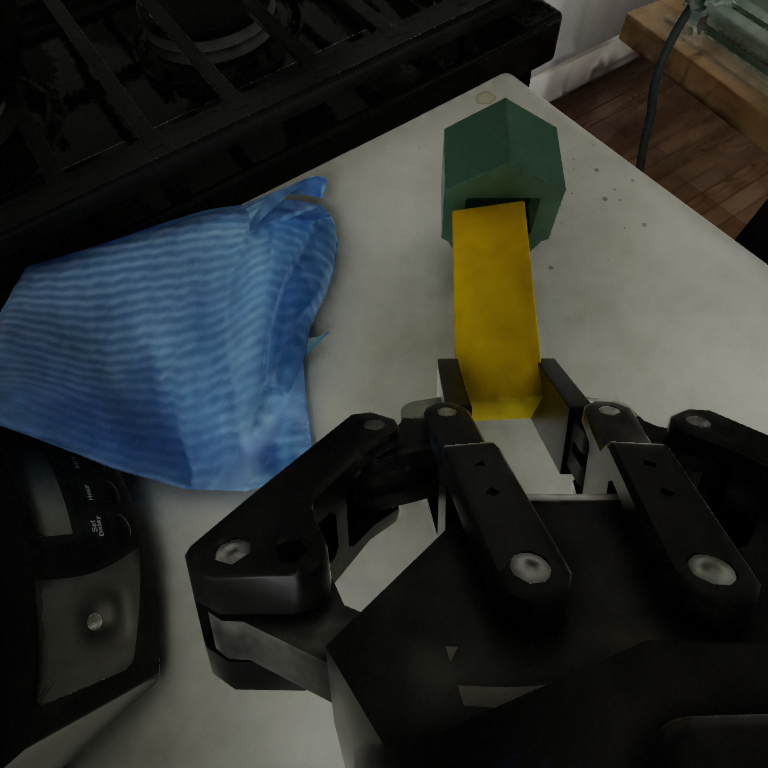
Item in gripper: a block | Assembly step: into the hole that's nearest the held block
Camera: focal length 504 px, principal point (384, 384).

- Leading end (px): (488, 221)
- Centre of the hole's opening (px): (499, 216)
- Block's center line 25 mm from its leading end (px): (491, 270)
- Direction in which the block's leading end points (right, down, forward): [0.05, -0.90, 0.44]
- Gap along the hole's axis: 2.3 mm
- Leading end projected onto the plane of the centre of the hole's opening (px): (488, 217)
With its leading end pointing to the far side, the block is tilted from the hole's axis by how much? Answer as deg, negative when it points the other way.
0
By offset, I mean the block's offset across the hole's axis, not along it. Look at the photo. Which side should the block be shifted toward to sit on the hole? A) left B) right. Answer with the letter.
B
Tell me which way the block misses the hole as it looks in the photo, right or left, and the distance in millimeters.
Left, 4.3 millimeters
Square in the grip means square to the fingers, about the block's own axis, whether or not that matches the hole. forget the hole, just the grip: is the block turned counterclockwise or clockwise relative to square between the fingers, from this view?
counterclockwise
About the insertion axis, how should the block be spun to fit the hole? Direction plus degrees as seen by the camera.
CW 11°
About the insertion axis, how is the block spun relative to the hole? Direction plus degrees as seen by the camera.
CCW 11°
